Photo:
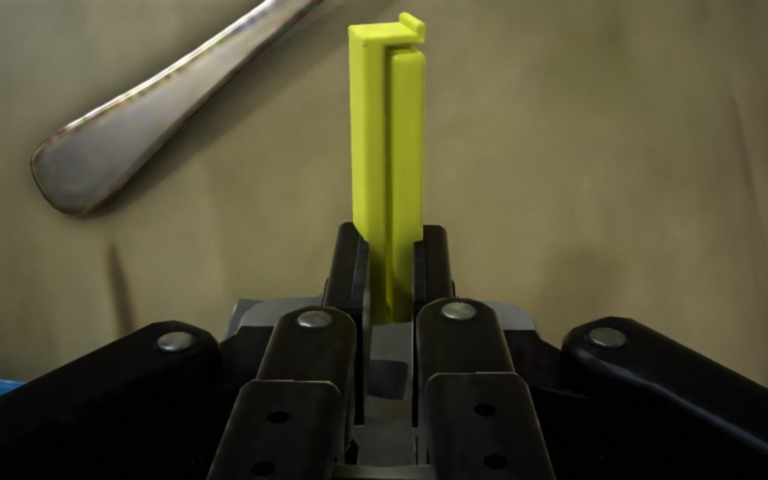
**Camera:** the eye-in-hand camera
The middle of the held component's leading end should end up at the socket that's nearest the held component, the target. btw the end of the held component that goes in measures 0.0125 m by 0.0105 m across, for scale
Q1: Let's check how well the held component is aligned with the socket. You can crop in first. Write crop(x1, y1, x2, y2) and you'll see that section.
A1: crop(220, 80, 620, 480)
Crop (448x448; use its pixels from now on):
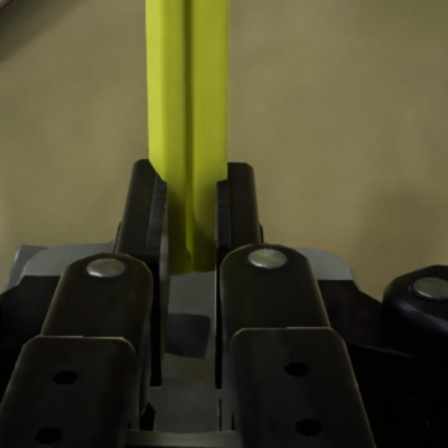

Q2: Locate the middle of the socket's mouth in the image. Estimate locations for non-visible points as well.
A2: [178, 333]

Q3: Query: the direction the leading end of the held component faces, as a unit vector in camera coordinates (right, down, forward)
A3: [0.01, 0.91, 0.42]

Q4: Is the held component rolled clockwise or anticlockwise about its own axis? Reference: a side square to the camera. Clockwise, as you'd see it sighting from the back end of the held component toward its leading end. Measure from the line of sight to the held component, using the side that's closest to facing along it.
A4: Anticlockwise

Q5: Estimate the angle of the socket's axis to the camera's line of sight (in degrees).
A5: 56°

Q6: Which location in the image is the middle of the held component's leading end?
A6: [186, 263]

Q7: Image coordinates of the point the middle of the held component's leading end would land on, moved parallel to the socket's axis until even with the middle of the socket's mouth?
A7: [177, 330]

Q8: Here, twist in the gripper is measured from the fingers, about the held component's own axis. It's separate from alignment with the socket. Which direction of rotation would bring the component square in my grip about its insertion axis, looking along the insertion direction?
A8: Clockwise

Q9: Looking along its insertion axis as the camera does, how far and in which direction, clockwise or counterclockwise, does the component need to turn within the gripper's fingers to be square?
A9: It needs to turn 17° clockwise in the fingers.

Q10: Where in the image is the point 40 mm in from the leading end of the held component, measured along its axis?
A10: [185, 37]

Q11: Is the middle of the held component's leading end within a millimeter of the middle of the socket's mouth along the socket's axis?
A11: No

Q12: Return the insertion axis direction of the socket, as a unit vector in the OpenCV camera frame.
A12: [-0.12, 0.90, 0.42]

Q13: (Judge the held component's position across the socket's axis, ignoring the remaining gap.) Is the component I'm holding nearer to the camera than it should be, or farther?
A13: It's farther than it should be.

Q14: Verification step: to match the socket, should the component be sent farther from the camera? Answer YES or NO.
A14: NO

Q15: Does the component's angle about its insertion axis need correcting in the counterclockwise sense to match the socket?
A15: No.

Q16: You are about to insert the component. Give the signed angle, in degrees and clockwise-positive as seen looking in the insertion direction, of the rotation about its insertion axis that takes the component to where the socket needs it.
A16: +17°

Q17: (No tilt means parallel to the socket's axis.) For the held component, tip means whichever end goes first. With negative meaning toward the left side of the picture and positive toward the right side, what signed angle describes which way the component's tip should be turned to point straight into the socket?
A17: -7°

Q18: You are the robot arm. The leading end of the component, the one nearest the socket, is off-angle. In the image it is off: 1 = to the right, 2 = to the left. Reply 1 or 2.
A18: 1

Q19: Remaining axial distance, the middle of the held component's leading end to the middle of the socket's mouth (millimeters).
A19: 14 mm
